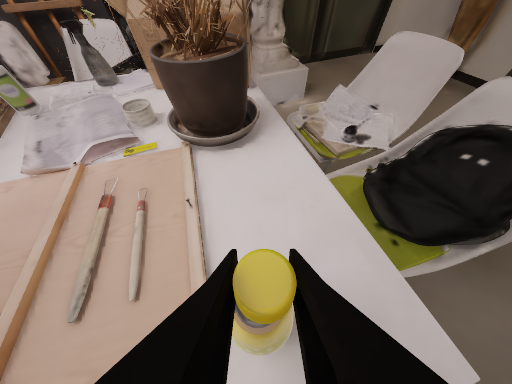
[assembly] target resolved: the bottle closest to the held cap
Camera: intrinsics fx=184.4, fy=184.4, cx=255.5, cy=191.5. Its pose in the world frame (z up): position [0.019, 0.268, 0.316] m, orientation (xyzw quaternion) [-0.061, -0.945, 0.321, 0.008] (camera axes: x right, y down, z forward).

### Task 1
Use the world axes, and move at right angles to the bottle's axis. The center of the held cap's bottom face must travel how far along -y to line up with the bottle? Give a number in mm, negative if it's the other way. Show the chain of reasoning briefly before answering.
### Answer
Move right ≈ -3.4 mm, along [-0.99, 0.12, 0.00]
Move toward the bottom of the picture ≈ 3.4 mm, along [0.12, 0.99, 0.00]
y: -3.4 × 0.12 + 3.4 × 0.99 = 3.0 mm
Answer: -3.0

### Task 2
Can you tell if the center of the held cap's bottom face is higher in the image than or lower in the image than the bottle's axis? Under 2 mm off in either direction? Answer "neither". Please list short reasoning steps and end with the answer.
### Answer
Bottom at (264, 288), bottle at (257, 296)
Gap along the axis ≈ 3.2 mm
Pushed straight on, it lands at (263, 289)
Its miss has a component of 7.0 px toward the top of the picture
Scale that way ≈ 2.09 px/mm
Offset = 7.0 / 2.09 = 3.3 mm
Answer: higher

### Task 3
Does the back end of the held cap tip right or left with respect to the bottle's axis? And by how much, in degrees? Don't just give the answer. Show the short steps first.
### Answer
Bottom at (264, 288)
10 mm back along its center line: (264, 282)
If it were straight, that would be at (264, 284)
The difference has a component of 0.0 px right
At about 2.04 px/mm, that's 0.0 / 2.04 = 0.0 mm
Its back end leans asin(0.0 / 10) = 0° that way
Answer: 0°

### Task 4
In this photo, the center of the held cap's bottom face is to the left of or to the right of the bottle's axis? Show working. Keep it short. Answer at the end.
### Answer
Bottom at (264, 288), bottle at (257, 296)
Gap along the axis ≈ 3.2 mm
Pushed straight on, it lands at (263, 289)
Its miss has a component of 6.4 px right
Scale that way ≈ 1.85 px/mm
Offset = 6.4 / 1.85 = 3.5 mm
Answer: right

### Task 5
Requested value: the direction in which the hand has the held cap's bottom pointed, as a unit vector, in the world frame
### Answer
[0.01, 0.08, -1.00]

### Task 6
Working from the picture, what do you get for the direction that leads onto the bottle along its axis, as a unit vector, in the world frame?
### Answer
[0.00, 0.00, -1.00]

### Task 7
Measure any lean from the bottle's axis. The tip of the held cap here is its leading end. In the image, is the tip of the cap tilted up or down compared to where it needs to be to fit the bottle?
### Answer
down

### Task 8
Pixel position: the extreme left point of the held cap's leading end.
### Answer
(234, 288)

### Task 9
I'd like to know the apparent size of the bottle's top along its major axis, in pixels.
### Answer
55 px

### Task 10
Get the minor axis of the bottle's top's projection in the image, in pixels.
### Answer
48 px
